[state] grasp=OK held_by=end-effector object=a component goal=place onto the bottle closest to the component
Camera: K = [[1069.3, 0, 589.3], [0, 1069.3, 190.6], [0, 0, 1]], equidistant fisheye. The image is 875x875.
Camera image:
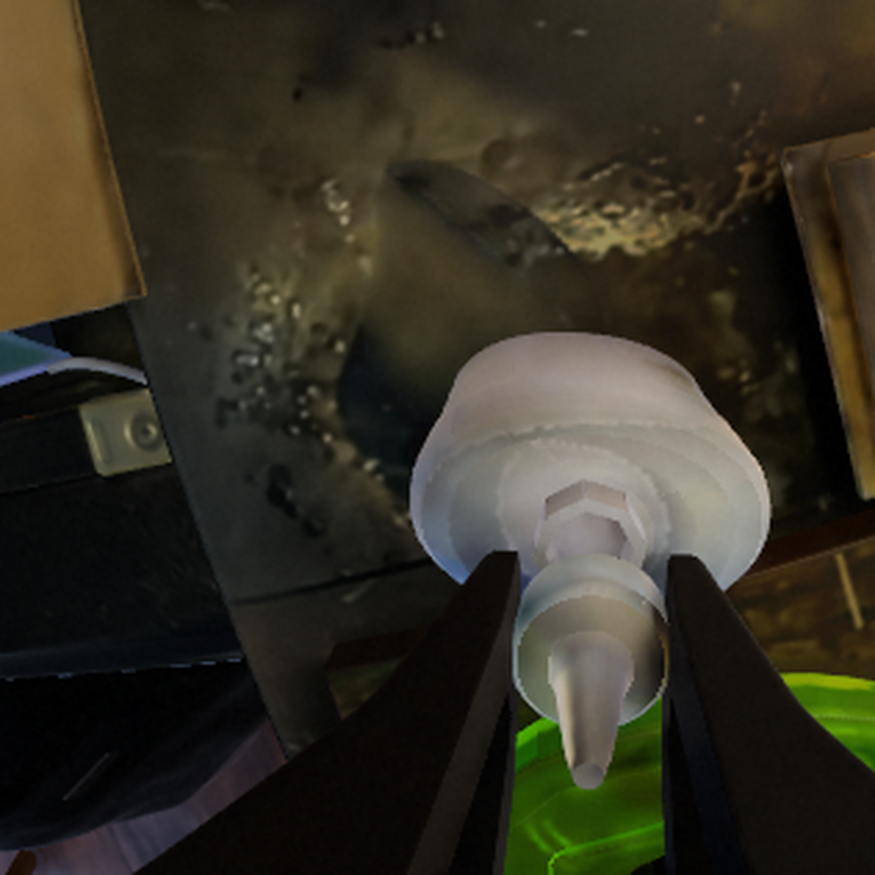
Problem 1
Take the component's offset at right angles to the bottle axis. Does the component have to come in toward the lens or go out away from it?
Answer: in
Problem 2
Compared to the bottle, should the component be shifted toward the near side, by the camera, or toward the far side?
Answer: Toward the near side, 7.6 mm.
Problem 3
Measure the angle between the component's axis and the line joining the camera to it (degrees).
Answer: 20
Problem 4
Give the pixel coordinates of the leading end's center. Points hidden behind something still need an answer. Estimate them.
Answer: (591, 625)
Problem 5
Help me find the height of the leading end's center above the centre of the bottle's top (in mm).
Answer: 2.1
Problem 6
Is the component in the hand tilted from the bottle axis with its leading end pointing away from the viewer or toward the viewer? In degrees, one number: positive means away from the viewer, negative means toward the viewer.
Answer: 3
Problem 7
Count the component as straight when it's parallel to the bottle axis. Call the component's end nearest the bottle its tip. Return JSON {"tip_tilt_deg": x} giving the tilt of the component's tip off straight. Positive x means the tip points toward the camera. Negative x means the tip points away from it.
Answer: {"tip_tilt_deg": -3}
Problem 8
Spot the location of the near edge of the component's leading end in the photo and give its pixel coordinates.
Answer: (587, 553)
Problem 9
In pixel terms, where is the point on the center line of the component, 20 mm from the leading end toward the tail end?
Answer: (590, 698)
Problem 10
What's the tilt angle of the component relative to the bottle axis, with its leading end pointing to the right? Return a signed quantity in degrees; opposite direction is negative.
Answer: 2
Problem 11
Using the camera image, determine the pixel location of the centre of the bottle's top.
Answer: (590, 553)
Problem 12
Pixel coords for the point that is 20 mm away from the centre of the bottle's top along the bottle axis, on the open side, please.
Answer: (595, 624)
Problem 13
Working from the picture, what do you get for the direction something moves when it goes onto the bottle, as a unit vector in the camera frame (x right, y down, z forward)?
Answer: [-0.02, 0.00, 1.00]
